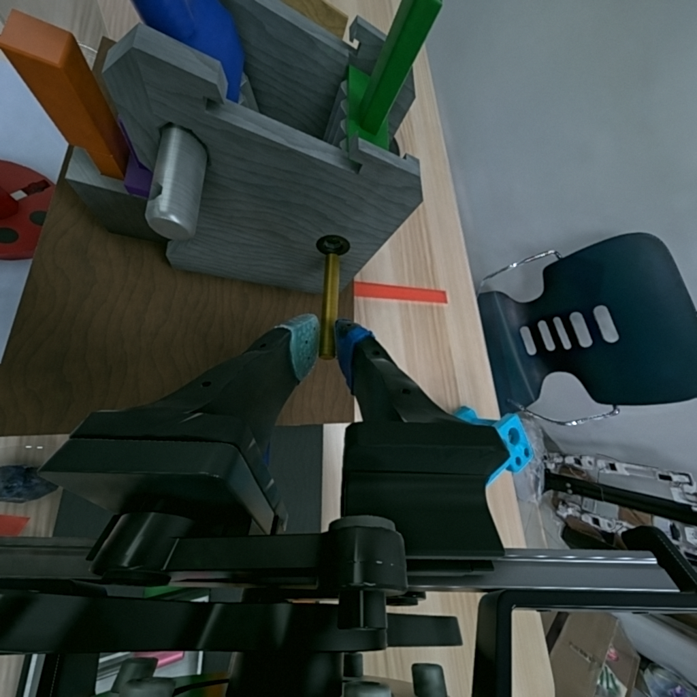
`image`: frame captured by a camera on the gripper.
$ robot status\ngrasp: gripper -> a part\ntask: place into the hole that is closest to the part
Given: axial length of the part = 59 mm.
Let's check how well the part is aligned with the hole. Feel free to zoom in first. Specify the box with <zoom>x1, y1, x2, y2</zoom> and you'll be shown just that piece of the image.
<zoom>280, 210, 380, 310</zoom>
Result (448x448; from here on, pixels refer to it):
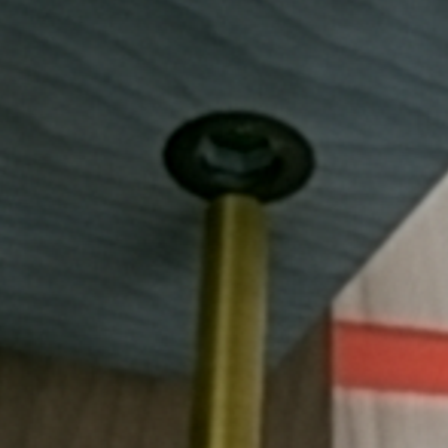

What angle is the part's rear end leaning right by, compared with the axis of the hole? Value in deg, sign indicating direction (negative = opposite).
-1

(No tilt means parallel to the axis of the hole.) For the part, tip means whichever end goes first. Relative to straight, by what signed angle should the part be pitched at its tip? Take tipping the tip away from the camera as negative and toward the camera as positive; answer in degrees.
+10°

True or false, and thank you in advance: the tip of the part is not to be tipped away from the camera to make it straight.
True

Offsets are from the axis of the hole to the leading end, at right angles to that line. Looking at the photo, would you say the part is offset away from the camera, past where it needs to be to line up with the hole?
Yes

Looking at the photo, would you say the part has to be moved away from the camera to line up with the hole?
No

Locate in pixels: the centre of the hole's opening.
(239, 160)

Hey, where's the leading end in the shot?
(236, 215)

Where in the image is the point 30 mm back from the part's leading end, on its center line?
(224, 422)

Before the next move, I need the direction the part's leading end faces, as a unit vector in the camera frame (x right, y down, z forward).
[0.02, -0.93, 0.37]

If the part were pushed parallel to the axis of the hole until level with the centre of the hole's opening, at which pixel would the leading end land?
(236, 207)

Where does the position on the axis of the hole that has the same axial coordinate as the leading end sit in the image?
(239, 169)
